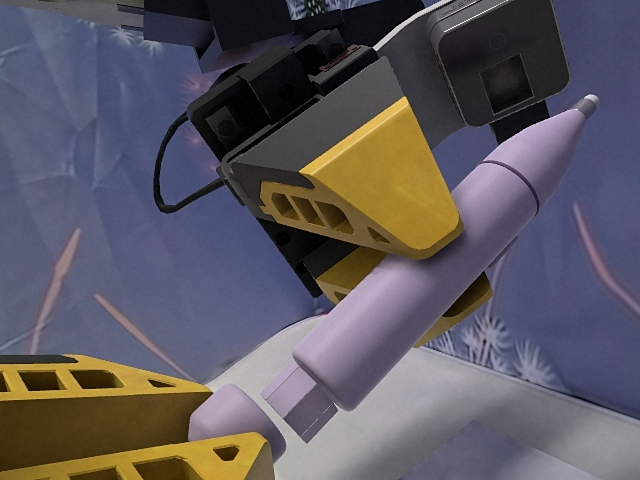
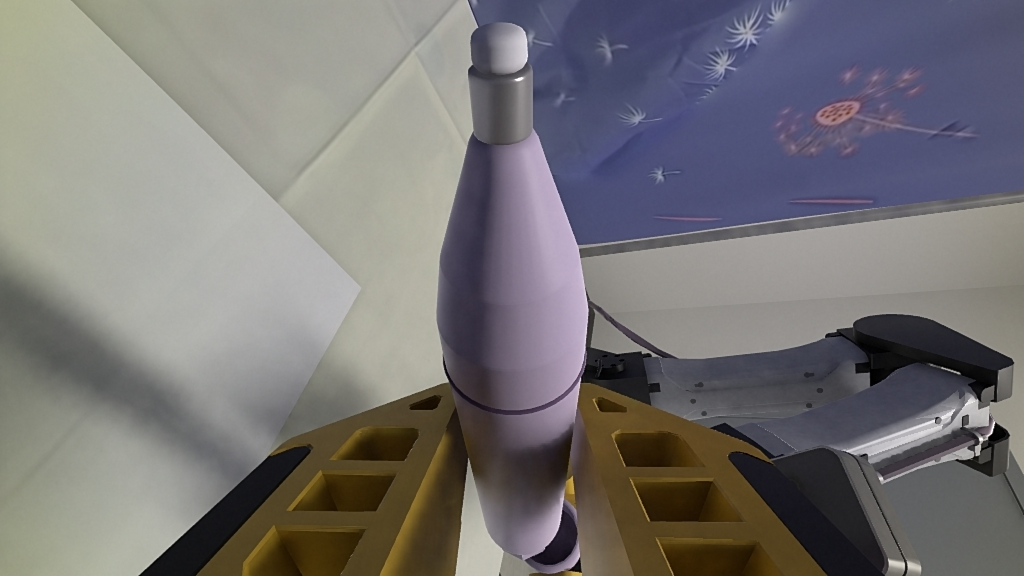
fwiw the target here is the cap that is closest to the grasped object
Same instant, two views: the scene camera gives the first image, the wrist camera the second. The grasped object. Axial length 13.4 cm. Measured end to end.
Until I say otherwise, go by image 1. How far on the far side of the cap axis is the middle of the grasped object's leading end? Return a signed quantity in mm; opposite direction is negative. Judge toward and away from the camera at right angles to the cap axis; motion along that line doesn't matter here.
4.8
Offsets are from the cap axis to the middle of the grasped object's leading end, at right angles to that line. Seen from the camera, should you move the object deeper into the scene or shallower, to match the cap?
Shallower
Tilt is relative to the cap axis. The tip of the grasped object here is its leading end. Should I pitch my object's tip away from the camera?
No.
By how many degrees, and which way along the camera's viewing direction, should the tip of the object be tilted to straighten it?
9° toward the camera
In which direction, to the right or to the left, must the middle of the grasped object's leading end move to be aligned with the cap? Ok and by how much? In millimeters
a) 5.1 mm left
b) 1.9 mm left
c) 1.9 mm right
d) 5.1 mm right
a
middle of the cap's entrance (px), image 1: (258, 414)
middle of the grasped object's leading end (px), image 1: (282, 418)
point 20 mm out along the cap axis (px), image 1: (315, 357)
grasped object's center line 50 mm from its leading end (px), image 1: (415, 282)
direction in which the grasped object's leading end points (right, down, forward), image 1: [-0.70, 0.66, -0.26]
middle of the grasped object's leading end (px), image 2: (523, 528)
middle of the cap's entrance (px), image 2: (547, 530)
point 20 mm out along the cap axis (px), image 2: (541, 516)
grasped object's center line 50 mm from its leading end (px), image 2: (519, 458)
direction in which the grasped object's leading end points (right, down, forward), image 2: [0.03, 0.70, 0.71]
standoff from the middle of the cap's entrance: 4.3 mm
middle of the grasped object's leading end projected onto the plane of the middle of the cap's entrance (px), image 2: (524, 530)
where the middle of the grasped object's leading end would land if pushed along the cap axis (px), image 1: (270, 431)
